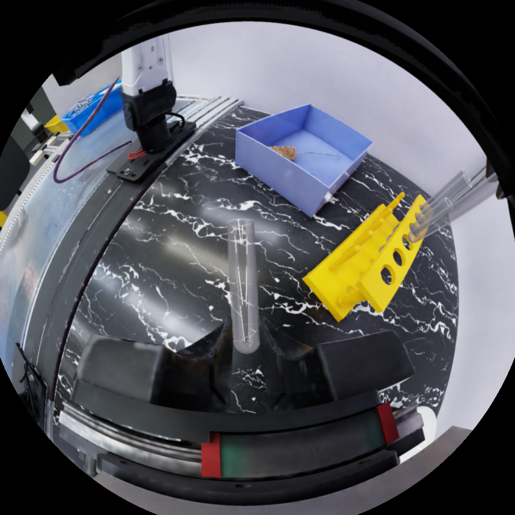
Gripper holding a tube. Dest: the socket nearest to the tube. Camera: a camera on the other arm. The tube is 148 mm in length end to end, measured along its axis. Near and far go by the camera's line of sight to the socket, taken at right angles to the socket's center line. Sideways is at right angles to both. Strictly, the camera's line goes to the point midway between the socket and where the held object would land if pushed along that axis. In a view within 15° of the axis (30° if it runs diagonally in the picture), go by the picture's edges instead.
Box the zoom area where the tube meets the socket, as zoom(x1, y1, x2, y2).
zoom(370, 170, 470, 270)
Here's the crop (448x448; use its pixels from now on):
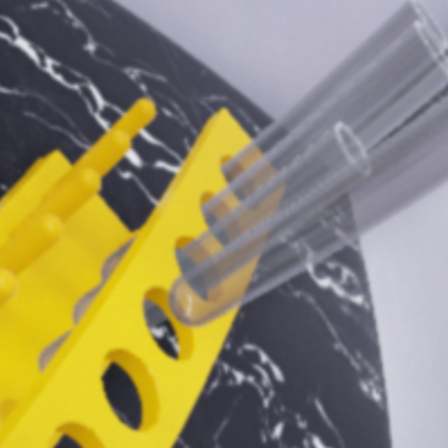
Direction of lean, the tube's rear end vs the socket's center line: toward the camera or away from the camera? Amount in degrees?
away, 3°
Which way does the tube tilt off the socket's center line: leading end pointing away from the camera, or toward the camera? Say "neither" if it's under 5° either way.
neither
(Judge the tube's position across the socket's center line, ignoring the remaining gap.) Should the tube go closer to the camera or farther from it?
Closer
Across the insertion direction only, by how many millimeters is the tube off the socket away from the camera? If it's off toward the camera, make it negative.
+2.9 mm
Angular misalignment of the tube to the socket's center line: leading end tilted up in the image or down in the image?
up
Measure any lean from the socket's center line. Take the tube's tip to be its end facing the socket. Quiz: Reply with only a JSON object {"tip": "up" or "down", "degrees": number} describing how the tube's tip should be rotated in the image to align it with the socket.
{"tip": "down", "degrees": 4}
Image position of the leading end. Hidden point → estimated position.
(174, 310)
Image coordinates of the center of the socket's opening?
(169, 323)
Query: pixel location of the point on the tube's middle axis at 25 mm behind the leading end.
(240, 272)
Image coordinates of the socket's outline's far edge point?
(186, 311)
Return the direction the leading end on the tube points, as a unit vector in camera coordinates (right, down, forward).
[-0.16, 0.32, 0.93]
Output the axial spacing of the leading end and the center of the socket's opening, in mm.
1.7 mm
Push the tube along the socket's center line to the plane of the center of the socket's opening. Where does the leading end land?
(170, 312)
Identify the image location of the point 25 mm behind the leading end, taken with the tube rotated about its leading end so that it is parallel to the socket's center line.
(235, 268)
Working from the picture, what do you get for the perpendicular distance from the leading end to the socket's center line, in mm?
3.6 mm
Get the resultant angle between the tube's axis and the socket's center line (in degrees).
5°
